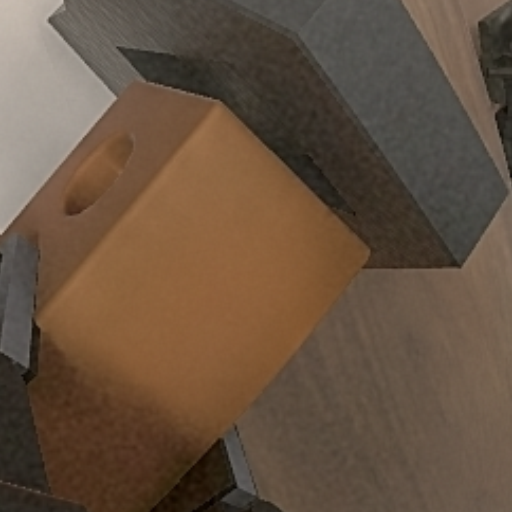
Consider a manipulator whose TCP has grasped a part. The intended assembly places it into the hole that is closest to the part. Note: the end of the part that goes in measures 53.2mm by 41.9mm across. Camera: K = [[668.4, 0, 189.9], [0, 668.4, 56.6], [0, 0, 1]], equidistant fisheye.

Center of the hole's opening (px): (225, 124)
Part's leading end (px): (241, 155)
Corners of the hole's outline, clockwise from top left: (114, 46), (234, 63), (357, 216), (219, 163)
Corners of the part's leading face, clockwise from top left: (134, 76), (222, 98), (376, 252), (253, 190)
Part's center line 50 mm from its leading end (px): (75, 342)
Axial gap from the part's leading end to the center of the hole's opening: 0.0056 m
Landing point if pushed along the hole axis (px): (259, 134)
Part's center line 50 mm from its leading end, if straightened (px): (72, 345)
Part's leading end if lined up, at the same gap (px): (208, 143)
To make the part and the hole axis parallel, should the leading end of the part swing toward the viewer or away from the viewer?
Away
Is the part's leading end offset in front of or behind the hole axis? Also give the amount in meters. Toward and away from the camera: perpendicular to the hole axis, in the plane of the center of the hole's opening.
In front, 0.0113 m
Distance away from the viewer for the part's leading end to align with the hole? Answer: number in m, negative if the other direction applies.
0.0113
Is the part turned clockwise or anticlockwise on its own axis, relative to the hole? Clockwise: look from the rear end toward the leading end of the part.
Anticlockwise
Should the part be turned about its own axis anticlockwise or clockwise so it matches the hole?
Clockwise
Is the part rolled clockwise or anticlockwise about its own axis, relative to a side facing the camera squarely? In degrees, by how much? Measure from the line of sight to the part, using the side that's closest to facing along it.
Clockwise, 24.8 deg
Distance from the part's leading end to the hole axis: 0.0132 m
